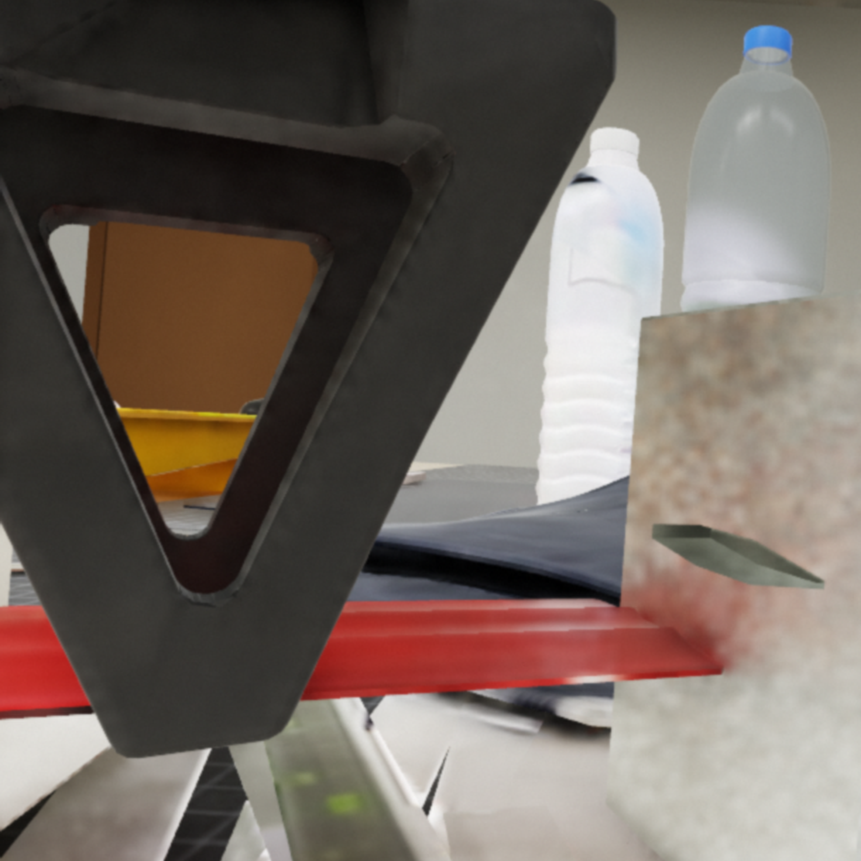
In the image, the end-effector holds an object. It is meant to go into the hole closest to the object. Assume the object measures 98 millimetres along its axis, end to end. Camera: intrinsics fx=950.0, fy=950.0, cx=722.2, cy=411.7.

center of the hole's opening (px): [725, 554]
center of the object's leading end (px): [653, 633]
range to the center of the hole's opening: 12.9 cm
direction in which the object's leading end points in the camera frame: [0.85, 0.09, 0.51]
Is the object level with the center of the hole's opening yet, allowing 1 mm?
yes
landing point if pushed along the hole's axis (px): [655, 632]
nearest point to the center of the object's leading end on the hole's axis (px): [723, 554]
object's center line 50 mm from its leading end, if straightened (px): [293, 654]
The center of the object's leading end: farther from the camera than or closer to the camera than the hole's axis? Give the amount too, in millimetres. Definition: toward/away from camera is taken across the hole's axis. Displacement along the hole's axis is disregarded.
farther, 21.4 mm
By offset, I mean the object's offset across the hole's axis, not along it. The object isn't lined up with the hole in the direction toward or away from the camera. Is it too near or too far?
Too far
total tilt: 1°
